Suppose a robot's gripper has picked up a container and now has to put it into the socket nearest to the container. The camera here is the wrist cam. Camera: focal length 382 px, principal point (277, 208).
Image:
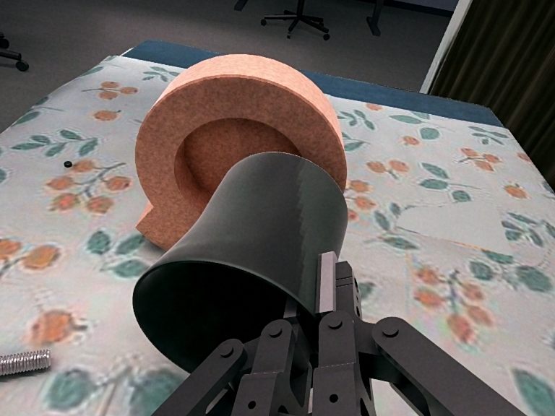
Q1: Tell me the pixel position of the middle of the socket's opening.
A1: (240, 179)
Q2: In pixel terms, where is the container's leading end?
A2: (282, 209)
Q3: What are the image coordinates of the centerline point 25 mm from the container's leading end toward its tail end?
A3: (271, 234)
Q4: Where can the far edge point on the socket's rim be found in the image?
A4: (235, 228)
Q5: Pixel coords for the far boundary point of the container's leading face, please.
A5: (273, 255)
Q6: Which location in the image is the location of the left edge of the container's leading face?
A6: (221, 192)
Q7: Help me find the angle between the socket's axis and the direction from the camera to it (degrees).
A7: 36°
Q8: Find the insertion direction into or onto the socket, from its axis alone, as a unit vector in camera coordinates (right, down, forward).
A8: [0.05, -0.63, 0.78]
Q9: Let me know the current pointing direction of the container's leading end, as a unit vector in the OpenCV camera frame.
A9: [0.26, -0.57, 0.78]
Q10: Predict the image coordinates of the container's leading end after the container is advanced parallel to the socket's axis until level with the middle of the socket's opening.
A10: (283, 196)
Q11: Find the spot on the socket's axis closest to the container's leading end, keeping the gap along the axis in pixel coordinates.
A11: (237, 192)
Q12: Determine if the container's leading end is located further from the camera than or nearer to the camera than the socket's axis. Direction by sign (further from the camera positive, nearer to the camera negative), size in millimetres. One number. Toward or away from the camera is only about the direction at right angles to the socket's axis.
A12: 9
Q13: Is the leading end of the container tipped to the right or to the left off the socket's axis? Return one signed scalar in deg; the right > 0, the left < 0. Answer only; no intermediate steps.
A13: 12
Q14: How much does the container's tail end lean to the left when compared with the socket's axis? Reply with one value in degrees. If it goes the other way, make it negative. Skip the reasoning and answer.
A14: 12
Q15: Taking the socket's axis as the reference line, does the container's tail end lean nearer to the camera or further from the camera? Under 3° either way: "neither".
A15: neither
